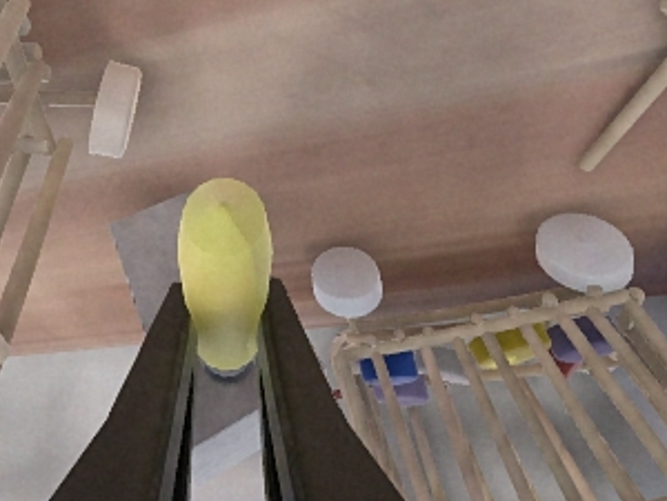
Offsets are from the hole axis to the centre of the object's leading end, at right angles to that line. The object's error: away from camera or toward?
Toward the camera.
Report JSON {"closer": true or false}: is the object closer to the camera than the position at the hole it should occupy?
{"closer": true}
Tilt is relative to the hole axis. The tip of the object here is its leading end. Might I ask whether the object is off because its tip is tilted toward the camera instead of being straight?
No
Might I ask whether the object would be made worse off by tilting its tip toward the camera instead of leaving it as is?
No
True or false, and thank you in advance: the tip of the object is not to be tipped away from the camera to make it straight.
True
